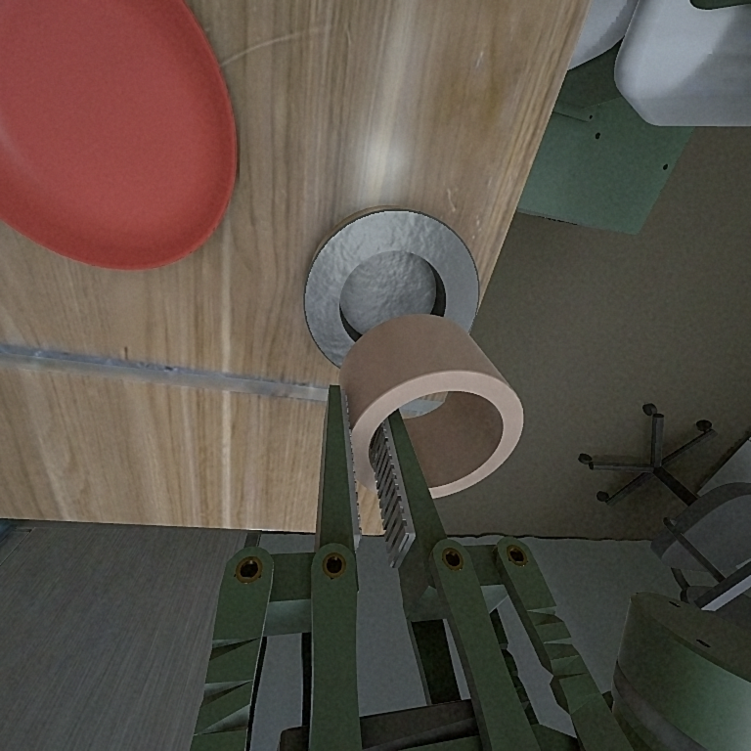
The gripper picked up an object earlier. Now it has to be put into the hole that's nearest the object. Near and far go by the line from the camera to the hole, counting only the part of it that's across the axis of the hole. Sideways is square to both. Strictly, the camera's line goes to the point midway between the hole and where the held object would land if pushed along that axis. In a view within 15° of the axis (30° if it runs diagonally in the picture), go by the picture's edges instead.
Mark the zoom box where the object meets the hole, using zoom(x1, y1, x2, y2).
zoom(230, 190, 590, 550)
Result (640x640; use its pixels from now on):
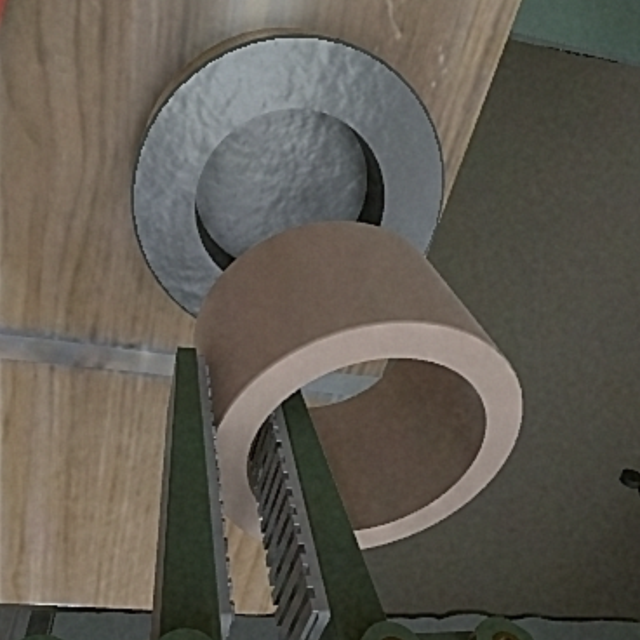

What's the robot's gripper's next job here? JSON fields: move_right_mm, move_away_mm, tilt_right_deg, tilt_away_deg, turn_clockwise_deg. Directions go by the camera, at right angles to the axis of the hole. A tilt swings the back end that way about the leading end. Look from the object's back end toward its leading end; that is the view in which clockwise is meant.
{"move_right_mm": 7.5, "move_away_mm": -10.2, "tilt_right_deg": -1, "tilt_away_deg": -6, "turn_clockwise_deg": 0}
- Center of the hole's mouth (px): [290, 209]
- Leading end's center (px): [319, 336]
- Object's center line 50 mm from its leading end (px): [368, 455]
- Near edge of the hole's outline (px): [254, 117]
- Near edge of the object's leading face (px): [276, 232]
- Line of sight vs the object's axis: 39°
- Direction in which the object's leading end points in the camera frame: [-0.15, -0.57, 0.81]
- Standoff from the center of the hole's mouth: 86.0 mm
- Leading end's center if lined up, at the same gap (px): [332, 300]
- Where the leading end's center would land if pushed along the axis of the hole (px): [283, 236]
